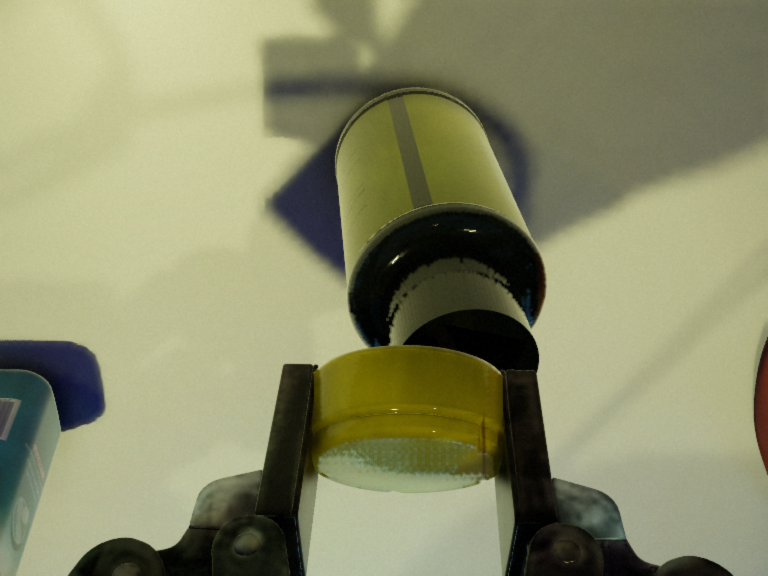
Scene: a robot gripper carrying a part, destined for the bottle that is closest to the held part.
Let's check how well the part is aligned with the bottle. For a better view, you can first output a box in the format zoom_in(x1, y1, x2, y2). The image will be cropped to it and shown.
zoom_in(110, 106, 580, 576)
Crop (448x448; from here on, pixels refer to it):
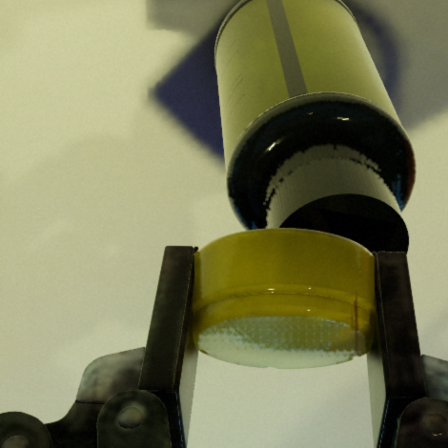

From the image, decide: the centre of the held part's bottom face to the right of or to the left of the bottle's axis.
Left

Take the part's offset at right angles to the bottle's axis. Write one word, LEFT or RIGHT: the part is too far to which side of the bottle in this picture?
LEFT

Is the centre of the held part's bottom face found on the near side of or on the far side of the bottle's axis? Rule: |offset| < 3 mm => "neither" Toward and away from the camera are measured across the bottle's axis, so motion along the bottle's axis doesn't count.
Near side

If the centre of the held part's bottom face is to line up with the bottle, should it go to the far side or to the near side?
Far side

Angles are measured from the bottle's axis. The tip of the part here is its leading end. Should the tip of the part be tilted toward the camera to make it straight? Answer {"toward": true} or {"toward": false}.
{"toward": false}

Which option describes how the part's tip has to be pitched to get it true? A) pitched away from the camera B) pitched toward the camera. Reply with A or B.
A

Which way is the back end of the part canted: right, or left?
It's canted left.

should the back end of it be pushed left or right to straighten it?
right

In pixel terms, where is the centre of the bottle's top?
(339, 250)

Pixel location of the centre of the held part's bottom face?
(283, 267)

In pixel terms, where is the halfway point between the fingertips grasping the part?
(283, 276)

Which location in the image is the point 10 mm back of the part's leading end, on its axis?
(283, 311)

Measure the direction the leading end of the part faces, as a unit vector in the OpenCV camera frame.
[0.02, -0.87, 0.49]

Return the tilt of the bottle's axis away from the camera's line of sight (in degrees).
41°

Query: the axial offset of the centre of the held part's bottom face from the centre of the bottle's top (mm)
10.4 mm

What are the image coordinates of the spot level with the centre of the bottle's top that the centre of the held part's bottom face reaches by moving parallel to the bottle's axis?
(278, 237)
